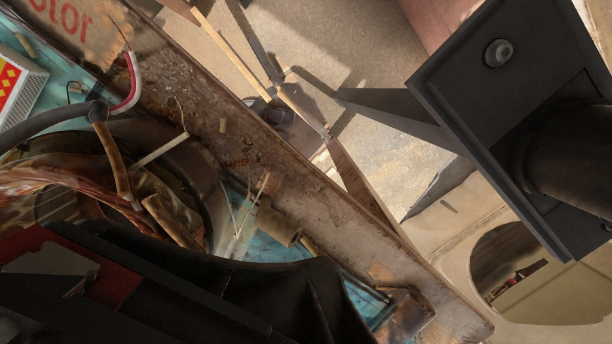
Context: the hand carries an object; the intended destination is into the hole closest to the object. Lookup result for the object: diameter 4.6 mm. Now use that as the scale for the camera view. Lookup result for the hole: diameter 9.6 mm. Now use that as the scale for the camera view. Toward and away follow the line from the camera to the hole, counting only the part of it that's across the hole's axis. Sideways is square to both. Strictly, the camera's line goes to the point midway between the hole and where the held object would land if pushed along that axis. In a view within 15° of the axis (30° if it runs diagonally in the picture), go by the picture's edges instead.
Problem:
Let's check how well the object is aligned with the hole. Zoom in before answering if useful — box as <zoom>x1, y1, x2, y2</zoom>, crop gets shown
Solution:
<zoom>250, 180, 350, 280</zoom>
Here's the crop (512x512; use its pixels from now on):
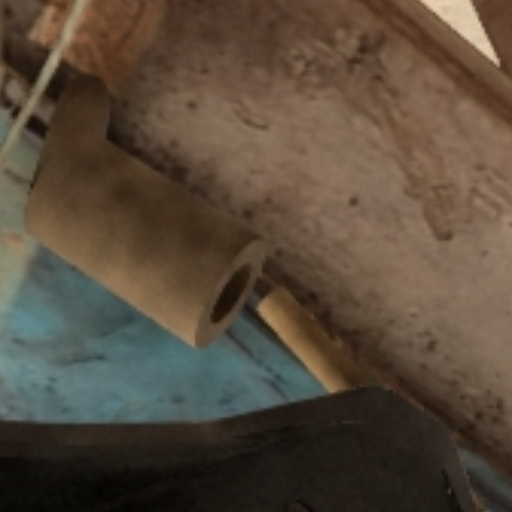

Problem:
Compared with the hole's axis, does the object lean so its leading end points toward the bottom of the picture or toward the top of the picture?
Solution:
Up

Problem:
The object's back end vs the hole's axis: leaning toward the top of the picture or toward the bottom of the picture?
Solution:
Down

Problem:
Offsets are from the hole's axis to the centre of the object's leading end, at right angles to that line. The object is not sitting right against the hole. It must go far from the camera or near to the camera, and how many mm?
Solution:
Far from the camera, by 8.1 mm.

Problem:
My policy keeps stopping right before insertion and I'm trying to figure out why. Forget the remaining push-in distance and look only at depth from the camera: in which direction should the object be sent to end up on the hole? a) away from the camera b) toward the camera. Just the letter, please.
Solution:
a

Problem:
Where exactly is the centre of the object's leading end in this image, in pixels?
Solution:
[270, 298]

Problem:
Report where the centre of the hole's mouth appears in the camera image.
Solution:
[231, 293]

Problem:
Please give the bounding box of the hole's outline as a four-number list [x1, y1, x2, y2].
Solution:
[210, 262, 251, 324]

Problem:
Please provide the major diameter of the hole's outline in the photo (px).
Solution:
71 px

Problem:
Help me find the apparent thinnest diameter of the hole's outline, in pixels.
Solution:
19 px

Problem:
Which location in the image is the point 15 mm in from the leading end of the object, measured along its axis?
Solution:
[350, 387]

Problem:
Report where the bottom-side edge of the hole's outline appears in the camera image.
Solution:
[212, 324]

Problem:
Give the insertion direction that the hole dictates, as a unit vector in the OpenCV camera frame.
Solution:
[-0.83, -0.43, 0.36]

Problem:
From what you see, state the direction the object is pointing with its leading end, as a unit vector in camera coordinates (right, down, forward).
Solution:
[-0.66, -0.61, 0.43]

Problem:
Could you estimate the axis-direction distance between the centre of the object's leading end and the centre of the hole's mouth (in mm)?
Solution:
7.1 mm

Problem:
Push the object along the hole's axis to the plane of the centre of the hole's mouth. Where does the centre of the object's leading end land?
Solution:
[226, 270]

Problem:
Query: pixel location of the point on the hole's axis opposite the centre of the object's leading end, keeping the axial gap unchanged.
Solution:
[274, 321]
